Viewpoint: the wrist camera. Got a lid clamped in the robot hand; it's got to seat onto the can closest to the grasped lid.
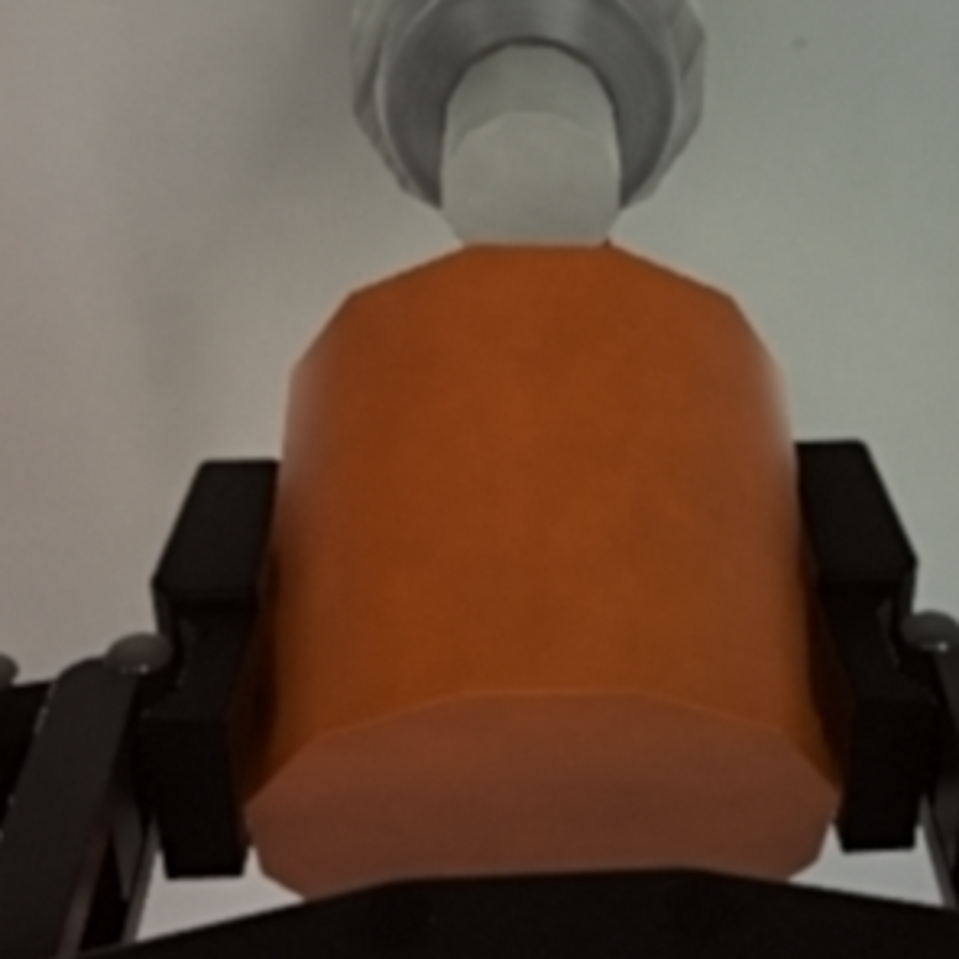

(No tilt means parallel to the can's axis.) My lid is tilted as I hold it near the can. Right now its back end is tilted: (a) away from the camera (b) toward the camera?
a
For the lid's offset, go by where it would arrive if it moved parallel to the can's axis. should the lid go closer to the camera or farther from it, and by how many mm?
closer to the camera, 6.7 mm
